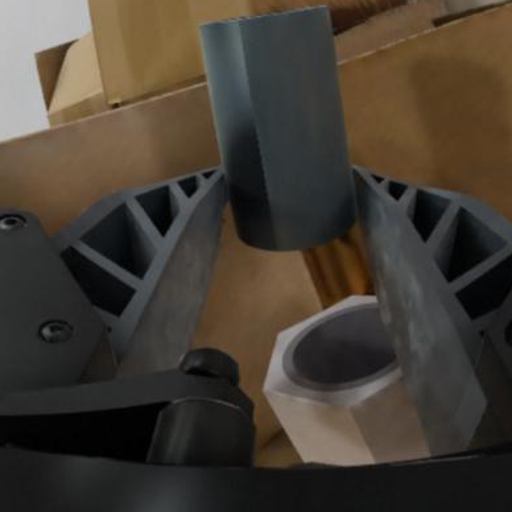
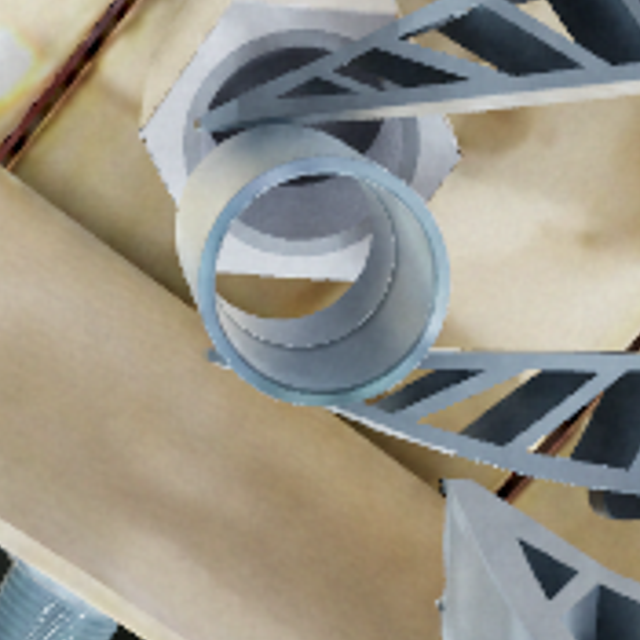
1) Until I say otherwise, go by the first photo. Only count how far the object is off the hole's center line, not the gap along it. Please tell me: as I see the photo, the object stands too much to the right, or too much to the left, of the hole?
Too much to the left
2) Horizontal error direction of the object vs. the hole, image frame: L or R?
L
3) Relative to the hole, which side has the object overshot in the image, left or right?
Left
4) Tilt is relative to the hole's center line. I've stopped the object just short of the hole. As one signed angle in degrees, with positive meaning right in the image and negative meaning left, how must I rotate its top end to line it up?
-10°
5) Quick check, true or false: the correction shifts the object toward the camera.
True
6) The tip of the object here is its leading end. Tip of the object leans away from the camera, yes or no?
Yes
